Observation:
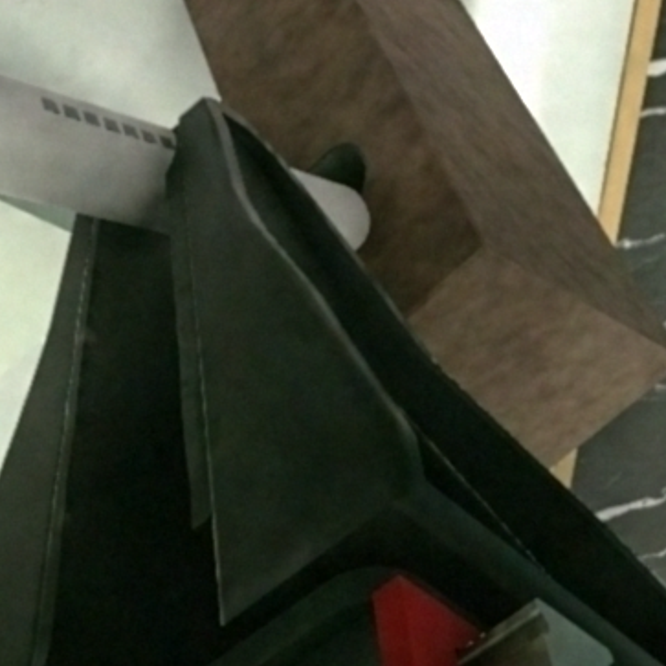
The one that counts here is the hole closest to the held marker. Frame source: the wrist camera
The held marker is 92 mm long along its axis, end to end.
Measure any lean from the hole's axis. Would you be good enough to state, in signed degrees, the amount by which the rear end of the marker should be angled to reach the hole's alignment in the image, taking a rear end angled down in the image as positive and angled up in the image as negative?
-6°
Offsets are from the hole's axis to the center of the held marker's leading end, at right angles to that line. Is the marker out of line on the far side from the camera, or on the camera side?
On the camera side, 8.1 mm.
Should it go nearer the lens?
No
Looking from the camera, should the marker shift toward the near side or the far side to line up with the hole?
Far side
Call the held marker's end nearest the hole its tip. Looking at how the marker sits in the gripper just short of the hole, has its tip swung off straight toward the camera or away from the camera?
Its tip has swung 12° away from the camera.
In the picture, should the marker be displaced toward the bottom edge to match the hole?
No
